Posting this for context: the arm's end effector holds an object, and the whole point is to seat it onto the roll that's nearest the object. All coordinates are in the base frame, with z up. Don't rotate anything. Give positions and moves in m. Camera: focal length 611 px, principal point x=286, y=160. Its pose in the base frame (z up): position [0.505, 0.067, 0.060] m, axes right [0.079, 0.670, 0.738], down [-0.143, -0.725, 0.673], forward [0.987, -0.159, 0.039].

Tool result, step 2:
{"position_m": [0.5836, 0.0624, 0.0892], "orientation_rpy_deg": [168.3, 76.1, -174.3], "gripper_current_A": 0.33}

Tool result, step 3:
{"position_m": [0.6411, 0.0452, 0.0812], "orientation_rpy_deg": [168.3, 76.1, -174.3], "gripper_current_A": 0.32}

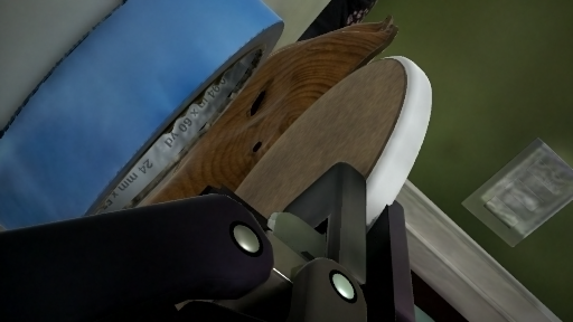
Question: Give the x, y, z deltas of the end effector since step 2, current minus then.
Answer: [0.0575, -0.0172, -0.0080]
